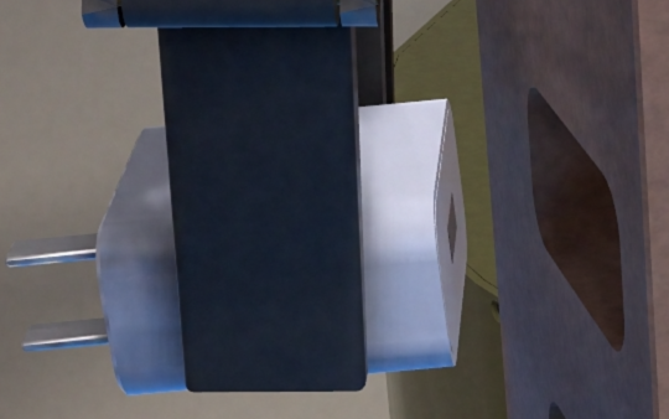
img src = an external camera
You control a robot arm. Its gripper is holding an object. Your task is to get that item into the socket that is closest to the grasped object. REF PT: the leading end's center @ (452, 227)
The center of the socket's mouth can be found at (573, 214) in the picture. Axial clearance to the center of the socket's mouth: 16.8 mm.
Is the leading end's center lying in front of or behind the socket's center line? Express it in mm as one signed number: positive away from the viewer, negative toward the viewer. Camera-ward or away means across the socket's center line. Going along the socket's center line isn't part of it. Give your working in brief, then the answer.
Leading end at (452, 227), socket at (573, 214)
Gap along the axis ≈ 16.8 mm
Pushed straight in, it lands at (568, 208)
Its miss has a component of 3.7 px away from the viewer
Scale that way ≈ 1.57 px/mm
Offset = 3.7 / 1.57 = 2.4 mm
Answer: 2.4
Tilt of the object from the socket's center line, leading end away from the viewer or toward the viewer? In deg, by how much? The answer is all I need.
toward, 15 degrees
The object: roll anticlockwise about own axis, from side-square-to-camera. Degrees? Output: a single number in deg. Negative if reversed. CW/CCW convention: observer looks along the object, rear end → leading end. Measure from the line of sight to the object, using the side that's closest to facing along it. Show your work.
Across its leading end, its midline runs from (441, 144) to (463, 308)
Square to the camera, that would run from (444, 138) to (460, 316)
So it's rolled about 23° clockwise
Answer: -23
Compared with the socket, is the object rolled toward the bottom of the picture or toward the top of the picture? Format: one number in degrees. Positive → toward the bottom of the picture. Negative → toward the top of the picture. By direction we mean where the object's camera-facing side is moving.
-1
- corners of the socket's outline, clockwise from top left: (524, 73), (617, 191), (627, 369), (535, 234)
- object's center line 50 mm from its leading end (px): (99, 260)
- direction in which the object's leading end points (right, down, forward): [0.99, -0.09, -0.05]
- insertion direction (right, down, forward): [0.96, -0.15, 0.21]
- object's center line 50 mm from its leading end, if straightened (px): (94, 285)
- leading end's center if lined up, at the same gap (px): (456, 233)
